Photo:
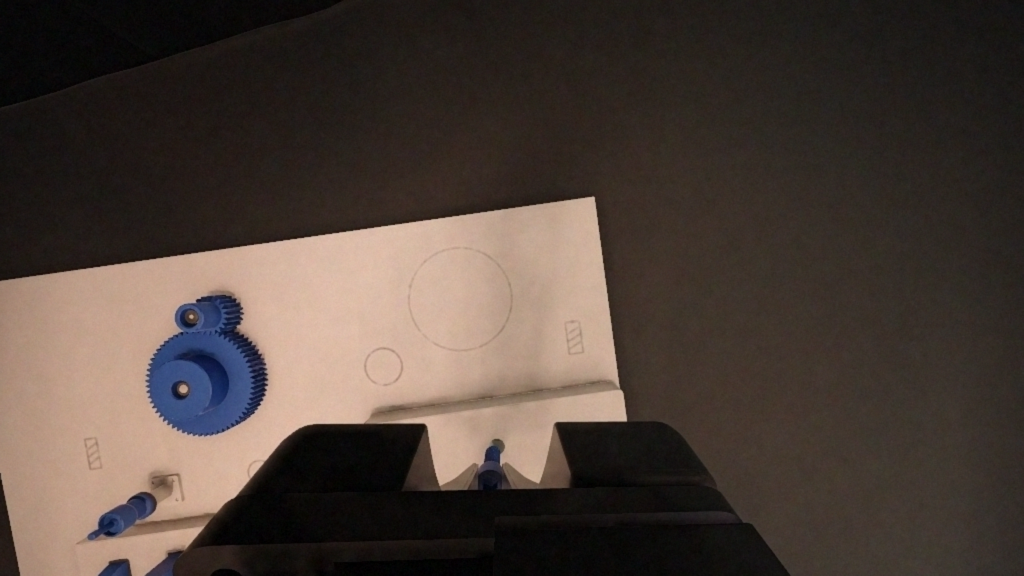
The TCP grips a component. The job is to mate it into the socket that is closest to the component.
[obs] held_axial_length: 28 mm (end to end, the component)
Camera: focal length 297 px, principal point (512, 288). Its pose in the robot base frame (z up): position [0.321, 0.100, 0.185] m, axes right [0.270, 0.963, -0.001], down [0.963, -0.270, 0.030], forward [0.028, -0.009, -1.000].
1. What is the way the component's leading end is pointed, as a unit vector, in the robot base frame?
[0.08, -0.03, -1.00]

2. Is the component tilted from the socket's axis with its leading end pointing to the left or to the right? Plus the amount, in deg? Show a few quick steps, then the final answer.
Leading end at (492, 452)
20 mm back along its center line: (490, 473)
If it were straight, that would be at (490, 477)
The difference has a component of 0.1 px to the right
At about 2.06 px/mm, that's 0.1 / 2.06 = 0.0 mm
Its tail end leans asin(0.0 / 20) = 0° that way
So: 0 deg

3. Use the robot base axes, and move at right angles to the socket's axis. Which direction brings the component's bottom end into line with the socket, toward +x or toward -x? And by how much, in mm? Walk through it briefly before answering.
Move to the right ≈ 1.8 mm, along [0.37, 0.93, 0.00]
Move away from the viewer ≈ -1.6 mm, along [0.93, -0.37, 0.00]
x: 1.8 × 0.37 + -1.6 × 0.93 = -0.8 mm
So: 0.8 mm -x

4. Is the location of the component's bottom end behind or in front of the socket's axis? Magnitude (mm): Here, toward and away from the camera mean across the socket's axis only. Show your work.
Leading end at (492, 452), socket at (496, 446)
Gap along the axis ≈ 3.6 mm
Pushed straight in, it lands at (493, 449)
Its miss has a component of 2.8 px away from the viewer
Scale that way ≈ 1.74 px/mm
Offset = 2.8 / 1.74 = 1.6 mm
So: 1.6 mm behind

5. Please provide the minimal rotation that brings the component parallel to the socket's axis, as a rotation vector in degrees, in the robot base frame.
[2, 4, 0]

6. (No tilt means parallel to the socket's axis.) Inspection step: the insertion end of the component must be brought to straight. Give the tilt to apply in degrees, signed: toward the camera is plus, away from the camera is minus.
5°

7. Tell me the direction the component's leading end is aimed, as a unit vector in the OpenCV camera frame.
[-0.01, 0.05, 1.00]

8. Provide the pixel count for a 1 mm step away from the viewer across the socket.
1.7

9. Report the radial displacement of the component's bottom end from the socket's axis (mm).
2.4
